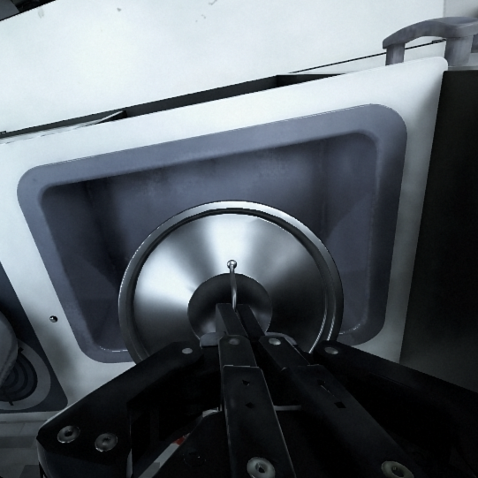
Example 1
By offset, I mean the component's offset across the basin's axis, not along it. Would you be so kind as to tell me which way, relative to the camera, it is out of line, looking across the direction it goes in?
Toward the camera

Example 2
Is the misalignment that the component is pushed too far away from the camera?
No

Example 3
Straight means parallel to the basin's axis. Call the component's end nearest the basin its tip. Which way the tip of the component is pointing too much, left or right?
It points too much to the left.

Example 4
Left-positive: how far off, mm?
-10 mm

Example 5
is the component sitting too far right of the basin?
yes

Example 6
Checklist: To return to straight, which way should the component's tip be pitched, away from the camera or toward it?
The tip should be pitched 15° toward the camera.

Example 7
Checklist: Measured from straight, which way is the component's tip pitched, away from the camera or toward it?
The tip is pitched 15° away from the camera.

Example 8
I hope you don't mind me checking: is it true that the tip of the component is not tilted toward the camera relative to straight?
Yes
